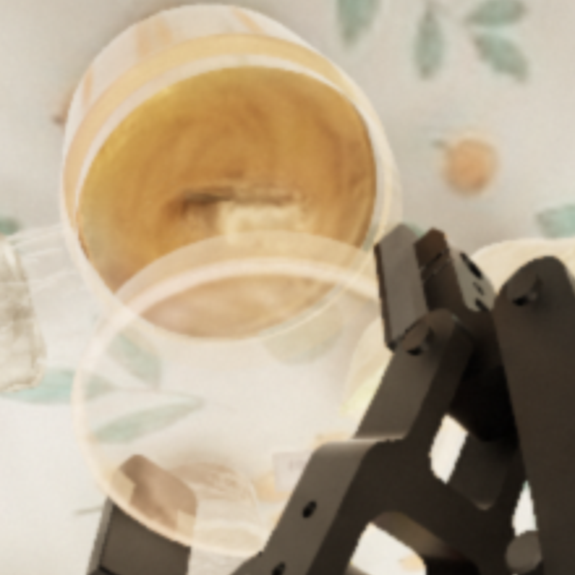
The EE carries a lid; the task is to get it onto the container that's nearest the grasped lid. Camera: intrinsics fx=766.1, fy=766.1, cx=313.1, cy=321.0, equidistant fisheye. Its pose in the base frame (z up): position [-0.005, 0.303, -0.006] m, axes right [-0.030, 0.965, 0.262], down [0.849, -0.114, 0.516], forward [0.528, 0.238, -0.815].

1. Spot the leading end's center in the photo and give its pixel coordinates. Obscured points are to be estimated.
(268, 401)
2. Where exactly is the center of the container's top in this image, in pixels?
(234, 209)
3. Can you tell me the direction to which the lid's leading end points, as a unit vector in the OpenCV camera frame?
[-0.05, -0.54, 0.84]
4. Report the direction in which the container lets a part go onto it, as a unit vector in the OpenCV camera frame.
[-0.26, -0.52, 0.82]
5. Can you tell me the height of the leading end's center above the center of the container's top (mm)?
34.9 mm
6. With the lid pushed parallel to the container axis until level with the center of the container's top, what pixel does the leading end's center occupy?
(239, 318)
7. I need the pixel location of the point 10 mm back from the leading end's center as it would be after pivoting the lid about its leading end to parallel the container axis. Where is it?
(279, 430)
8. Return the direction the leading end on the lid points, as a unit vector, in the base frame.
[-0.02, 0.21, -0.98]
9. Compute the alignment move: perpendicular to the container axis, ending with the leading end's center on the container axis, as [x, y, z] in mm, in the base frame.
[-30.2, -0.5, 0.0]
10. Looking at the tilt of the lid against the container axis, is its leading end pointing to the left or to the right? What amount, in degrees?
Right, 12°
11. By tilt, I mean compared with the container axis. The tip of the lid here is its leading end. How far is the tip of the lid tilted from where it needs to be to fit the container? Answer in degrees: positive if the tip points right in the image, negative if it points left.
+12°
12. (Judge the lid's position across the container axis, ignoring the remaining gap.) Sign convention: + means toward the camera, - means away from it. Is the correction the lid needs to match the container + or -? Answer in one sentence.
The correction is +.
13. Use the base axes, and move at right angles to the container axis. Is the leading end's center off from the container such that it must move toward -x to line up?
Yes
